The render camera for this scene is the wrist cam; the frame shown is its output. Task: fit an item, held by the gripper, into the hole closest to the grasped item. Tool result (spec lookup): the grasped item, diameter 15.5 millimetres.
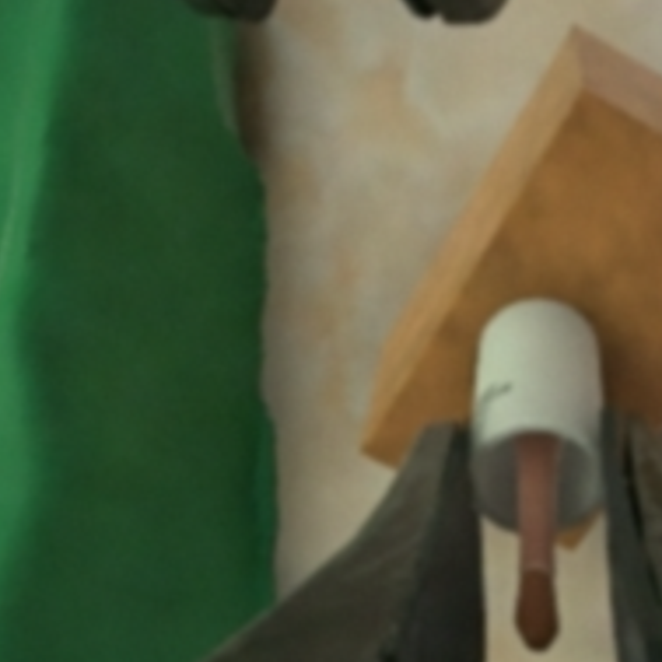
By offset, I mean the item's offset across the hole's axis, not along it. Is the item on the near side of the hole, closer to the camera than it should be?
Yes
